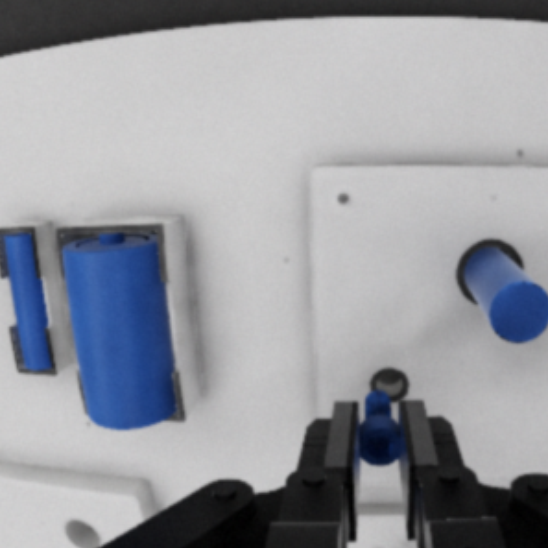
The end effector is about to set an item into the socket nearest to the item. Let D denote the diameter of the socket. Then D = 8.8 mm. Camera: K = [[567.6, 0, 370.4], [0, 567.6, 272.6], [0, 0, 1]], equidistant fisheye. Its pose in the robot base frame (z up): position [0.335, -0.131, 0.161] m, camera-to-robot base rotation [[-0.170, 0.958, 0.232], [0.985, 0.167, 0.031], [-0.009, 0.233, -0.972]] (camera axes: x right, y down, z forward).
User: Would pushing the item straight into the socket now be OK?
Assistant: Not yet. Shift the item 4 mm right and 2 mm to the near side. Then push it straight in.
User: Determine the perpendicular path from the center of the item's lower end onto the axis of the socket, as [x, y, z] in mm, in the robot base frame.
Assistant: [-2.8, 3.5, 0.0]
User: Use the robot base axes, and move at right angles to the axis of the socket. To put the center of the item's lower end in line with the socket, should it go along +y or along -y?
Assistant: +y
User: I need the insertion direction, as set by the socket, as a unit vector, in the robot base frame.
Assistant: [0.00, 0.00, -1.00]
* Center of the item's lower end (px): (377, 401)
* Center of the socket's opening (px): (389, 385)
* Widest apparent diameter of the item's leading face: 26 px
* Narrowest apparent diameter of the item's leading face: 22 px
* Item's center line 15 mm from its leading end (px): (378, 424)
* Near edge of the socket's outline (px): (389, 373)
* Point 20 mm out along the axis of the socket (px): (391, 413)
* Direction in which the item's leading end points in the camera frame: [0.00, -0.24, 0.97]
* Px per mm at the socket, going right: 3.0
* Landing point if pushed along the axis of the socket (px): (377, 391)
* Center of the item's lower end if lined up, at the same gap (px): (390, 395)
